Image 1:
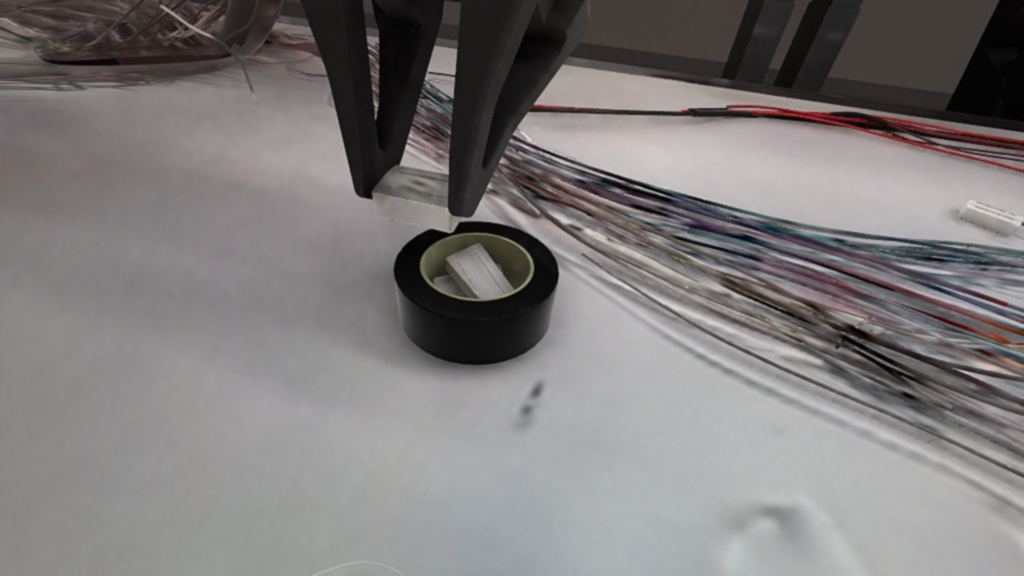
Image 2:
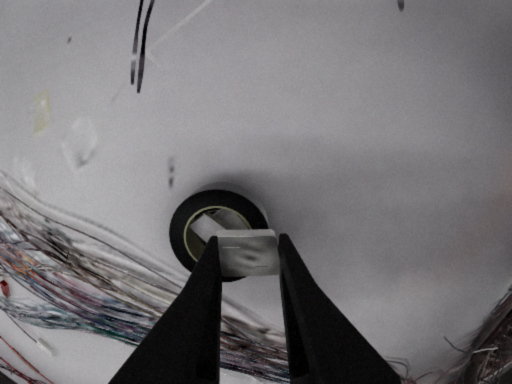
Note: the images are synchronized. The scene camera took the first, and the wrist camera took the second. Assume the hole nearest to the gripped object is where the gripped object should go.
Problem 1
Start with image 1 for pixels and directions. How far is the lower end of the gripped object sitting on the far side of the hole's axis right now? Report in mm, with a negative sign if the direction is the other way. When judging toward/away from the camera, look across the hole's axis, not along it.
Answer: 3
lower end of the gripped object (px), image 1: (422, 209)
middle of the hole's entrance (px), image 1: (477, 263)
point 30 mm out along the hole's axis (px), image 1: (479, 183)
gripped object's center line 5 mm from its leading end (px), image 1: (421, 194)
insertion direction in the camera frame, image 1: [-0.07, 0.77, 0.64]
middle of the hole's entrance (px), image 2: (218, 240)
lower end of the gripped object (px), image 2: (249, 248)
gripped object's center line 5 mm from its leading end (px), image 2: (249, 253)
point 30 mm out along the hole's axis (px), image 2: (209, 268)
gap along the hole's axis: 19 mm
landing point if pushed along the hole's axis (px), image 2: (249, 232)
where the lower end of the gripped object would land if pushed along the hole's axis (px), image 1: (425, 258)
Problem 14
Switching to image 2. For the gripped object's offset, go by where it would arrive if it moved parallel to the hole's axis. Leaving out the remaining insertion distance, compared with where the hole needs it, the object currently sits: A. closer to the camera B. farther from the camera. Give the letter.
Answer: A
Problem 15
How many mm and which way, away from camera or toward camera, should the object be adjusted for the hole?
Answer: 8 mm away from the camera.
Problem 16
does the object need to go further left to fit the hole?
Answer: yes
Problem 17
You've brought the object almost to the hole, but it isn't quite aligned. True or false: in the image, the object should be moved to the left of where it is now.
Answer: True
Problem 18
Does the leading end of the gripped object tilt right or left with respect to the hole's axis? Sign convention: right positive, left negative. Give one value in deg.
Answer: -1
